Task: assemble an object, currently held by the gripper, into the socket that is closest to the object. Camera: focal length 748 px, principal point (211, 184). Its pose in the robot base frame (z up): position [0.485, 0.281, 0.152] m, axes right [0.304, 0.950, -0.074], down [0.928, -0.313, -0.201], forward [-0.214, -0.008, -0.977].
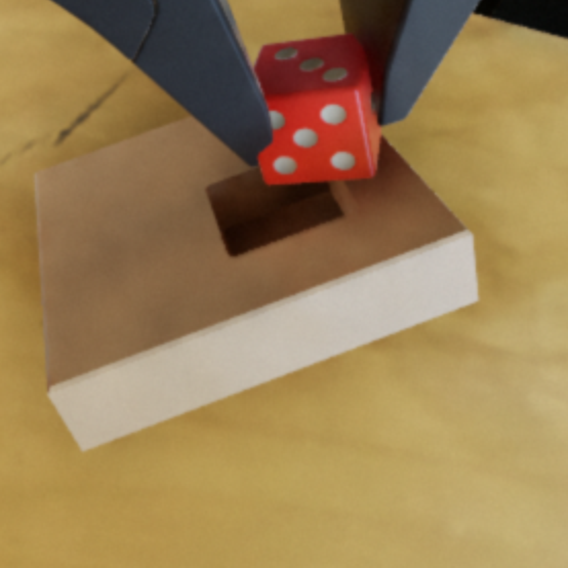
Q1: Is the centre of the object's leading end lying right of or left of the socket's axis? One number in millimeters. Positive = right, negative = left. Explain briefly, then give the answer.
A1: Leading end at (325, 151), socket at (277, 197)
Gap along the axis ≈ 2.0 mm
Pushed straight in, it lands at (328, 162)
Its miss has a component of 57.2 px right
Scale that way ≈ 7.06 px/mm
Offset = 57.2 / 7.06 = 8.1 mm
So: +8.1
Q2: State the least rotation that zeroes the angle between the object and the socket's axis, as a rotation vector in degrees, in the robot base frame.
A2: [0, -2, 0]
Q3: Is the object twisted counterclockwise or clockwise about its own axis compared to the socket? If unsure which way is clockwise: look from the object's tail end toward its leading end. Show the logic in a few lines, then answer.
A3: Across its leading end, its midline runs from (272, 155) to (381, 146)
Matched to the socket, that would run from (274, 170) to (376, 132)
So it's rolled about 26° clockwise
So: Clockwise
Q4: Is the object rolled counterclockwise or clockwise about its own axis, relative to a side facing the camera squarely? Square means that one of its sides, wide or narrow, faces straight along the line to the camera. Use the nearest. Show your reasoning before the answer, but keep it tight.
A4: Across its leading end, its midline runs from (272, 155) to (381, 146)
Square to the camera, that would run from (271, 162) to (380, 140)
So it's rolled about 12° clockwise
So: Clockwise
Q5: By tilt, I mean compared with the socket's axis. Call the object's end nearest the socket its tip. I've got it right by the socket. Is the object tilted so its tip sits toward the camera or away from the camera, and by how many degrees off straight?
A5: Tip away from the camera, 2°
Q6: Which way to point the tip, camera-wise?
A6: Toward the camera.
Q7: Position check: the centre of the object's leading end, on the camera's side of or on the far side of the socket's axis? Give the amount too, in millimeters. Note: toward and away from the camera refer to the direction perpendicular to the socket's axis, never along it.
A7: Far side, 5.4 mm
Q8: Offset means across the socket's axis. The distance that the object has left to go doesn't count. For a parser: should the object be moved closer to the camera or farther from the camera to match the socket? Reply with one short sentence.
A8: It should be moved closer to the camera.
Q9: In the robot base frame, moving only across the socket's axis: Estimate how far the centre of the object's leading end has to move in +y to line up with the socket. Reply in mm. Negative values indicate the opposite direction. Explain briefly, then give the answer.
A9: Move right ≈ -8.1 mm, along [0.10, 0.99, 0.09]
Move away from the camera ≈ -5.4 mm, along [-0.72, 0.14, -0.68]
y: -8.1 × 0.99 + -5.4 × 0.14 = -8.8 mm
So: -8.8
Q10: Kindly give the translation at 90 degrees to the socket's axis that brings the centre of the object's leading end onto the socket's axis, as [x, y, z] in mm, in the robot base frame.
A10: [3.1, -8.8, 2.9]
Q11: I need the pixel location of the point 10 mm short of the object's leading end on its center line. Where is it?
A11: (313, 93)
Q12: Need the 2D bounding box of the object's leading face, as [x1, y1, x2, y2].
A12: [264, 117, 383, 187]
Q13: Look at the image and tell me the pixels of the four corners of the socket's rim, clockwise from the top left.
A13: (200, 188), (318, 144), (365, 207), (230, 258)
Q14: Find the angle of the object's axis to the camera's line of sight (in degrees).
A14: 54°
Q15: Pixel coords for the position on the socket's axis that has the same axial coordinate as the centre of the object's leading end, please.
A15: (274, 186)
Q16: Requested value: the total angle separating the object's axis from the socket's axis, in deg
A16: 2°
